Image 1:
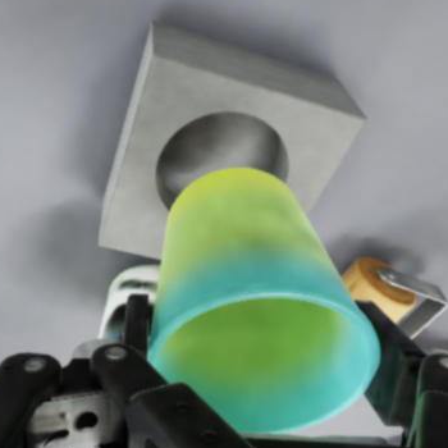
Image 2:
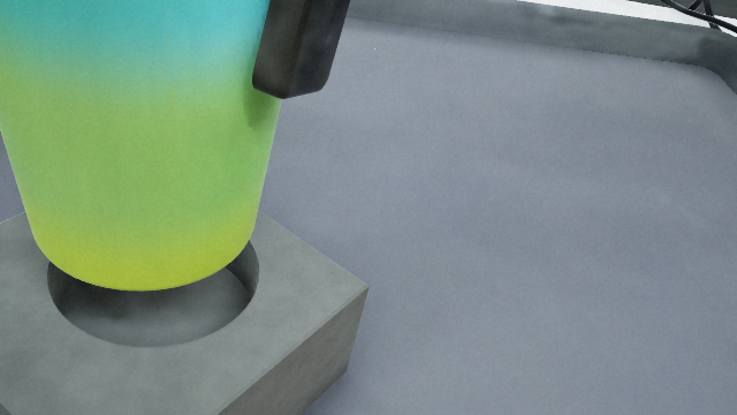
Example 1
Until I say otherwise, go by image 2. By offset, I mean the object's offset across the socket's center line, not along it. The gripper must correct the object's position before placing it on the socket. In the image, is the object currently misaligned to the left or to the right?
To the left
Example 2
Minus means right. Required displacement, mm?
-2 mm
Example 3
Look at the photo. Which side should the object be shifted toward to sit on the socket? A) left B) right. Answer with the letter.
B
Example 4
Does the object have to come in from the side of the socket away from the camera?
No
